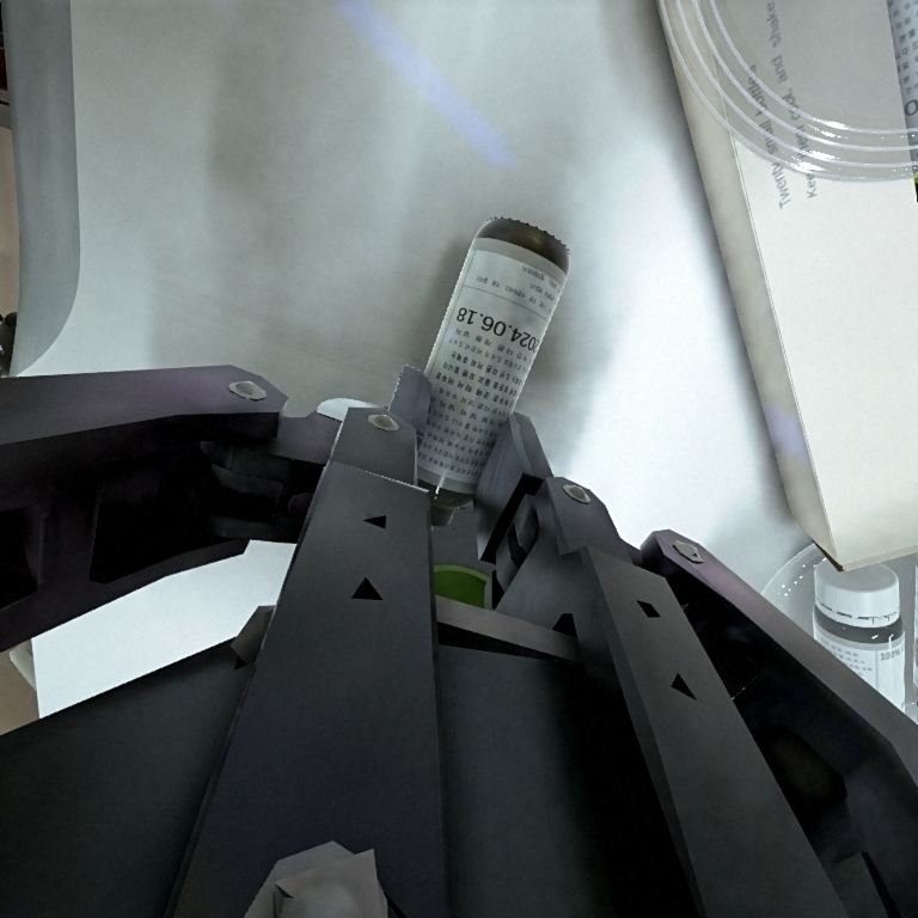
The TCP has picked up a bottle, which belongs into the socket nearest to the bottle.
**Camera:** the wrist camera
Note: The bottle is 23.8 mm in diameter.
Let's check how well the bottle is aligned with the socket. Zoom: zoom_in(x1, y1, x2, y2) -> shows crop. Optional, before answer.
zoom_in(140, 170, 690, 720)
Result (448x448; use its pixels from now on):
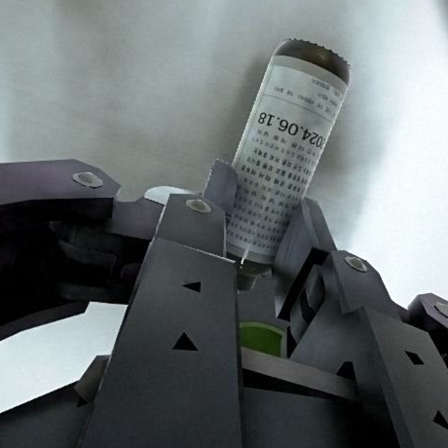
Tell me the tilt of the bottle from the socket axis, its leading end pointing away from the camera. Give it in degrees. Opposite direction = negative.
-8
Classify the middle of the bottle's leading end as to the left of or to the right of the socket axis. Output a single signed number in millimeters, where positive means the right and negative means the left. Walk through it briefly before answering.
Leading end at (229, 278), socket at (263, 349)
Gap along the axis ≈ 21.2 mm
Pushed straight in, it lands at (215, 332)
Its miss has a component of 50.7 px to the left
Scale that way ≈ 2.93 px/mm
Offset = 50.7 / 2.93 = 17.3 mm
Final answer: -17.3
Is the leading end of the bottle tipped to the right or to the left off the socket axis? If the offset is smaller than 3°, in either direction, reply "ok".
Left
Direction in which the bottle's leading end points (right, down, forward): [-0.36, 0.91, 0.20]
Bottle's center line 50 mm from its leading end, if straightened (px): (270, 122)
